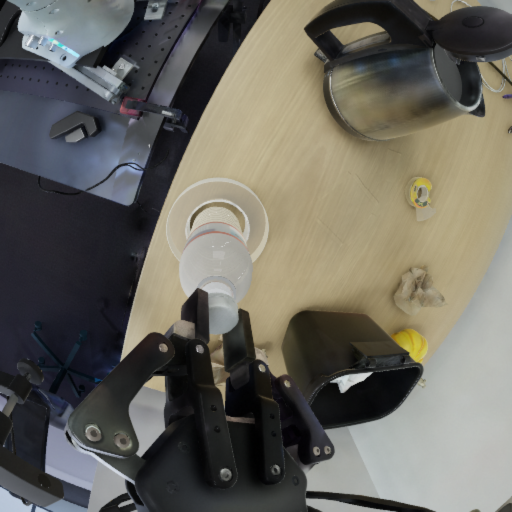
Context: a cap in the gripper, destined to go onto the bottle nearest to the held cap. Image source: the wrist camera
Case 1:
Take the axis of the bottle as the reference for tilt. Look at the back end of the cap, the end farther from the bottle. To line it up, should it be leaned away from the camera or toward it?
Toward it
